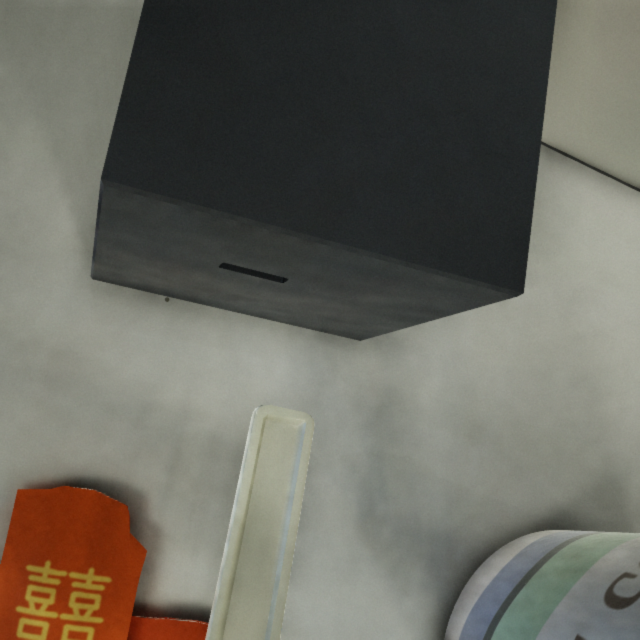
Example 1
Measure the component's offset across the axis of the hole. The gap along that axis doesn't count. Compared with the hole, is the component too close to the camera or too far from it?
Too close
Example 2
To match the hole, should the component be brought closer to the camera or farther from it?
Farther
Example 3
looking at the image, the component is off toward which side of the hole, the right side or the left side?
the right side
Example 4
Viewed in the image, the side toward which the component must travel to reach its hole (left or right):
Left
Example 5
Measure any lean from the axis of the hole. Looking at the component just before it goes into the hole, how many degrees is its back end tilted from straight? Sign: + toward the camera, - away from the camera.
+3°
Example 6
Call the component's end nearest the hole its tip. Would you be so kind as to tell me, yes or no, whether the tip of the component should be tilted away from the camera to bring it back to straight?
No
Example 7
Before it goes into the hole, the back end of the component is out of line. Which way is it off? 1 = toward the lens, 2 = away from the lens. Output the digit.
1
